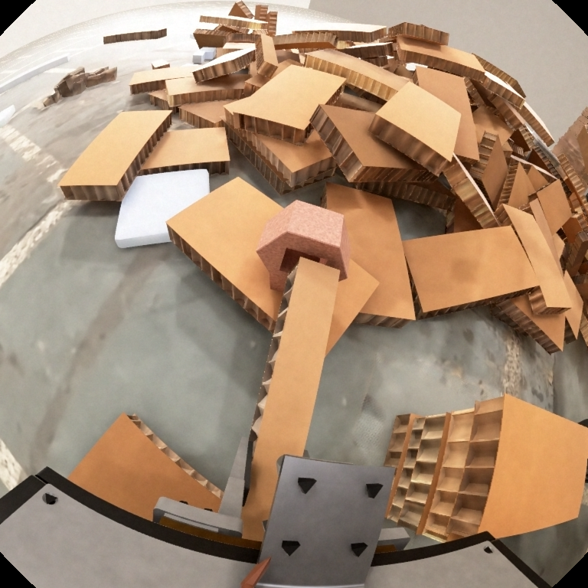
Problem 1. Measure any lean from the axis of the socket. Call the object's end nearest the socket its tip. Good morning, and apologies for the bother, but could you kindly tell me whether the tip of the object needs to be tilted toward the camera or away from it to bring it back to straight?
Away

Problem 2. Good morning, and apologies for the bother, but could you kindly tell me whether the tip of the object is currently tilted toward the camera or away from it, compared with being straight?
Toward

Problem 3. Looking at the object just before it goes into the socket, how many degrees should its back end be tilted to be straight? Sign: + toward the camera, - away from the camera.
+10°

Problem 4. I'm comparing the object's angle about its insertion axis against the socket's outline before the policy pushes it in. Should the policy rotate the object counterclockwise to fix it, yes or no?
Yes.

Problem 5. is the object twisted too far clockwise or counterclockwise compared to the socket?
clockwise

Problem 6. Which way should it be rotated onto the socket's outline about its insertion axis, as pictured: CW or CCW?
CCW

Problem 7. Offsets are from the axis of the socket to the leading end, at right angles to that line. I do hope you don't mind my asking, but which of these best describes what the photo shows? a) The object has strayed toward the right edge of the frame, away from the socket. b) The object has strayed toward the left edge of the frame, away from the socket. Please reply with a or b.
a

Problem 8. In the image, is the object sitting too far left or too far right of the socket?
Right

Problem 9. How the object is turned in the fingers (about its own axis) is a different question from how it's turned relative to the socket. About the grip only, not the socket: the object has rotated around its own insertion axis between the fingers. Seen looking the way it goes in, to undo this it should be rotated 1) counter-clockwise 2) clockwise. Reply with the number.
1

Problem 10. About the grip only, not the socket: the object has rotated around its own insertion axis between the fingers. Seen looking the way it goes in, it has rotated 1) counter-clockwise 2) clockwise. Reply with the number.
2

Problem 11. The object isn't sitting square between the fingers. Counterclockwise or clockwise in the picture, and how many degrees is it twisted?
Clockwise, 7°

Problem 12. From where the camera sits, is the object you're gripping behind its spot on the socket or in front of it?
In front

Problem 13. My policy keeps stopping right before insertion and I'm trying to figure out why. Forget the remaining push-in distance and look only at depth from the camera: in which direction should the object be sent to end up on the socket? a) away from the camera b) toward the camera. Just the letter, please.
a

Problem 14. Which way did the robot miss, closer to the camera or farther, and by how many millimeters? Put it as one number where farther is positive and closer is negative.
-2 mm
